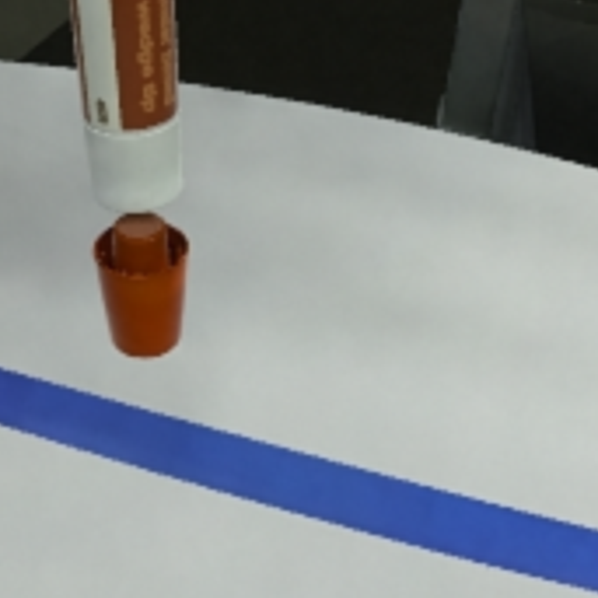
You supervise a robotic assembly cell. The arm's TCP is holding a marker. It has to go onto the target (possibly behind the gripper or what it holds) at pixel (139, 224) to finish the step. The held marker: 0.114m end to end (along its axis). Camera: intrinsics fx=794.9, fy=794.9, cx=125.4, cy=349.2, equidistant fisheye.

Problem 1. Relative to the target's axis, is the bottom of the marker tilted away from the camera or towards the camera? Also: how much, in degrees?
0°

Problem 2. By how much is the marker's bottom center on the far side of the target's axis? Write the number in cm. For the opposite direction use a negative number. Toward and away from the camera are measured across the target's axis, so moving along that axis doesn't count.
0.85

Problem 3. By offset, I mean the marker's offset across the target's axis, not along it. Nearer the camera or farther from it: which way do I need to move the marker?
Nearer the camera.

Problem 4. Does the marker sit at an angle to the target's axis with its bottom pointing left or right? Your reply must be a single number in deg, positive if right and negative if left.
1

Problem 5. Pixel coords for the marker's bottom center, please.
[136, 188]

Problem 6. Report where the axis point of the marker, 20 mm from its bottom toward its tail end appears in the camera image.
[129, 94]

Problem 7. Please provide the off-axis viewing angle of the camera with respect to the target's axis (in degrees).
54

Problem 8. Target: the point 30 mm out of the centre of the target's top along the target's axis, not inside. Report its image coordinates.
[131, 77]

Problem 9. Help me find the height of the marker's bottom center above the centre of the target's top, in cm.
0.24

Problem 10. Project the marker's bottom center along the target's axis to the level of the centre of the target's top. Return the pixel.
[137, 198]

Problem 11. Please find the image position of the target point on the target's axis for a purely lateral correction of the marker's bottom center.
[138, 213]
